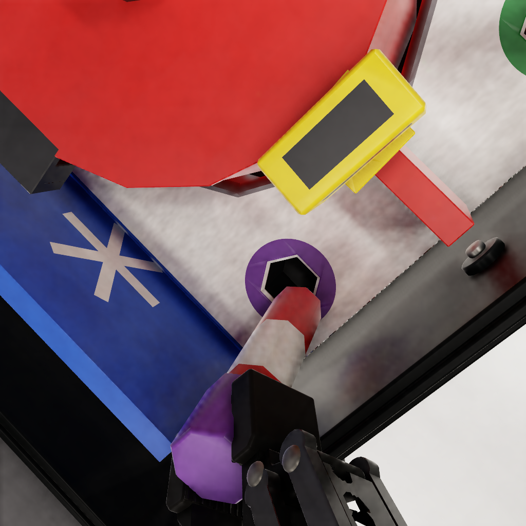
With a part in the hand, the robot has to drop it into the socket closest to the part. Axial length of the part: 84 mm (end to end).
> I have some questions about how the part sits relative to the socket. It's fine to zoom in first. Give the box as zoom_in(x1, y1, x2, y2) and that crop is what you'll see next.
zoom_in(210, 240, 370, 400)
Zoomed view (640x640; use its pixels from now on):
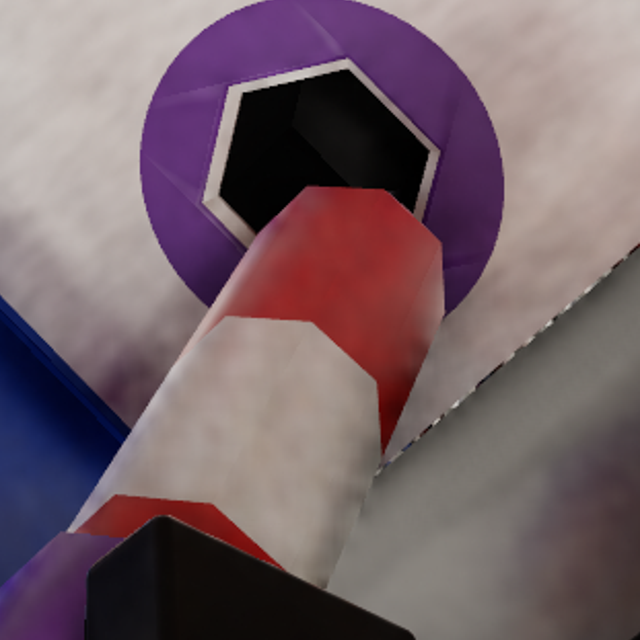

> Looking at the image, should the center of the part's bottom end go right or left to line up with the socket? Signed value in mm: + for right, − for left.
-5.6

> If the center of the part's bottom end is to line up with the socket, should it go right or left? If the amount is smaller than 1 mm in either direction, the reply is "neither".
Left

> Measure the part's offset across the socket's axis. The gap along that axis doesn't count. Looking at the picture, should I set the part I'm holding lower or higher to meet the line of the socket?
higher

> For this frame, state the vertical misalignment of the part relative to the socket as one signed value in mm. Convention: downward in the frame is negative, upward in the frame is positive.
-3.4 mm

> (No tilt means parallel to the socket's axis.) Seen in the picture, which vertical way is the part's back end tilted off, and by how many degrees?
Down, 8°

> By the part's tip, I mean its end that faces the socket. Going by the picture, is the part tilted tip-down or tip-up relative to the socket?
tip-up
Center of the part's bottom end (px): (375, 225)
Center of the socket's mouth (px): (317, 179)
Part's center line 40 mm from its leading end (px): (245, 469)
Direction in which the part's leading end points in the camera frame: [0.30, -0.37, 0.88]
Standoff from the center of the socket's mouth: 1.2 mm
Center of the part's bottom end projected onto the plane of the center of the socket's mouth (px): (379, 221)
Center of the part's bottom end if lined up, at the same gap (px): (314, 183)
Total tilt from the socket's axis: 8°
